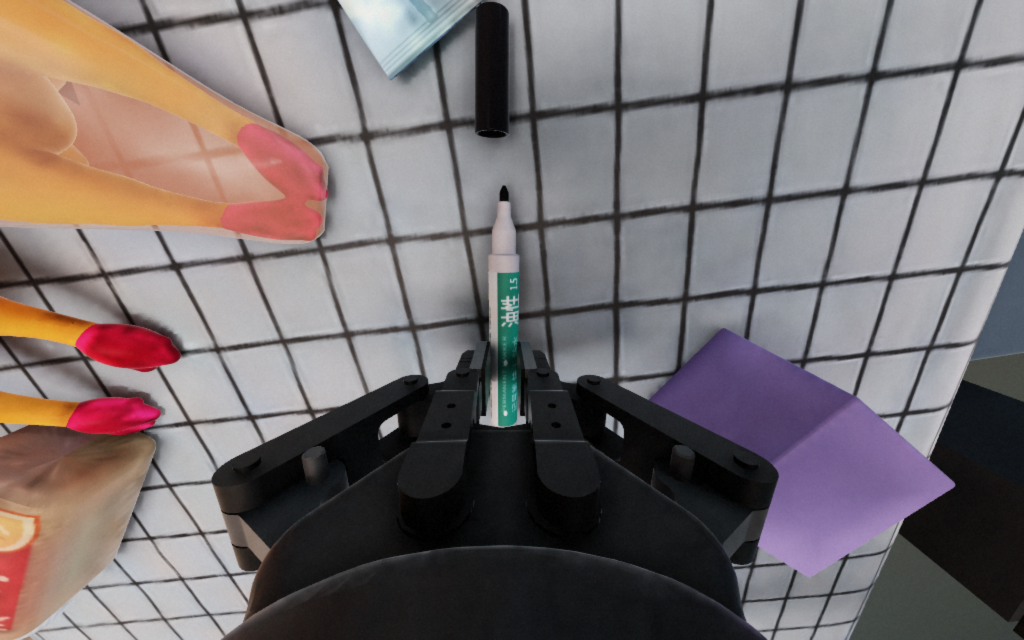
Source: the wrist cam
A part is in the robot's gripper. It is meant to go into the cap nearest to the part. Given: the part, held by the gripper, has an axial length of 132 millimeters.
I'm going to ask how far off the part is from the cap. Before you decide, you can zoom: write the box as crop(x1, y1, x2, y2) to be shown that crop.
crop(430, 100, 590, 260)
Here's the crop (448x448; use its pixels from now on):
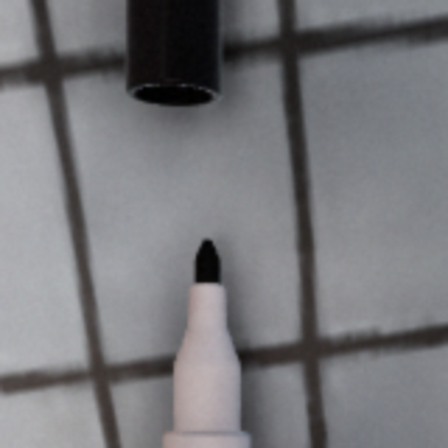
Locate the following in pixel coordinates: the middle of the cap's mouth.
[173, 95]
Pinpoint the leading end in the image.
[207, 240]
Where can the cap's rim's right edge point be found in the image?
[212, 97]
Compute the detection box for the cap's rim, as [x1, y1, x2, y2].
[135, 85, 211, 105]
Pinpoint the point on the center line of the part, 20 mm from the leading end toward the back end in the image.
[207, 365]
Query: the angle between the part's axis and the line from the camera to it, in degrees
79
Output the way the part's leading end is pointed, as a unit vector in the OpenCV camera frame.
[0.01, -0.97, -0.24]
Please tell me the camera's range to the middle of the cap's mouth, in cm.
15.3 cm
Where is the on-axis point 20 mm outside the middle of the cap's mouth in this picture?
[173, 236]
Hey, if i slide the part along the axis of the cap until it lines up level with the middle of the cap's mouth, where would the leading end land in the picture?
[209, 99]
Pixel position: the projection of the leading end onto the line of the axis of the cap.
[173, 238]
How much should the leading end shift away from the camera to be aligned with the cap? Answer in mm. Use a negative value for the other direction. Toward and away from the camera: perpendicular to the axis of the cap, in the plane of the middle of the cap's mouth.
-2
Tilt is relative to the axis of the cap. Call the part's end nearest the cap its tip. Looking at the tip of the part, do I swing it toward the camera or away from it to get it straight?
Toward
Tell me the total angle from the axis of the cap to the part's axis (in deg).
6
